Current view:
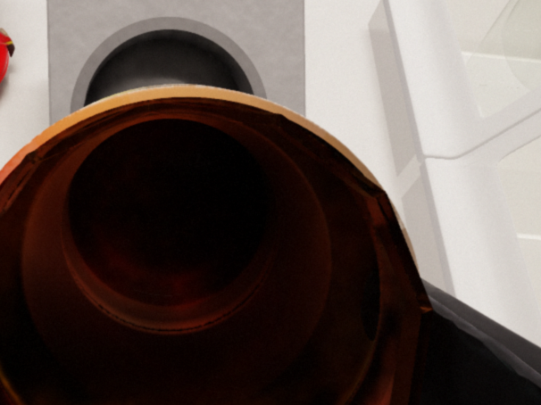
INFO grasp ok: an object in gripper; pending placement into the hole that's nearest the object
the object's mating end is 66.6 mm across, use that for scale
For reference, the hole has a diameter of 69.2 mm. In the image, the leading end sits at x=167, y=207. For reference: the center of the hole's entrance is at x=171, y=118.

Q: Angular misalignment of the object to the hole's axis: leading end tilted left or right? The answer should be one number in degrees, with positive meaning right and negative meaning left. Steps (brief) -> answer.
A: Leading end at x=167, y=207
50 mm back along its center line: x=170, y=230
If it were straight, that would be at x=194, y=215
The difference has a component of 23.3 px left
At about 3.75 px/mm, that's 23.3 / 3.75 = 6.2 mm
Its rear end leans asin(6.2 / 50) = 7° that way, so its leading end points right
Final answer: 7

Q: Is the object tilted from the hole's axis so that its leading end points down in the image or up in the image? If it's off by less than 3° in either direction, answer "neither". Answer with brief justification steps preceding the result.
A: Leading end at x=167, y=207
50 mm back along its center line: x=170, y=230
If it were straight, that would be at x=194, y=215
The difference has a component of 15.2 px down in the image
At about 3.79 px/mm, that's 15.2 / 3.79 = 4.0 mm
Its rear end leans asin(4.0 / 50) = 5° that way, so its leading end points up in the image
Final answer: up

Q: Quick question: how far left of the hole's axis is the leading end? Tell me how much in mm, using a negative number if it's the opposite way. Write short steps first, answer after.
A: Leading end at x=167, y=207, hole at x=171, y=118
Gap along the axis ≈ 31.5 mm
Pushed straight in, it lands at x=155, y=203
Its miss has a component of 15.8 px left
Scale that way ≈ 2.52 px/mm
Offset = 15.8 / 2.52 = 6.3 mm
Final answer: 6.3

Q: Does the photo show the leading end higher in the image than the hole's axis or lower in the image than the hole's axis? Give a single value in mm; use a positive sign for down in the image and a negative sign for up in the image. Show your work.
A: Leading end at x=167, y=207, hole at x=171, y=118
Gap along the axis ≈ 31.5 mm
Pushed straight in, it lands at x=155, y=203
Its miss has a component of 85.8 px down in the image
Scale that way ≈ 2.55 px/mm
Offset = 85.8 / 2.55 = 33.6 mm
Final answer: 33.6
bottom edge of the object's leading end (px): x=167, y=296
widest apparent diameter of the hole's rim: 177 px
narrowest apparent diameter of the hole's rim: 173 px
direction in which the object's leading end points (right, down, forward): [-0.01, -0.11, 0.99]
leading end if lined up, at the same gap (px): x=185, y=109
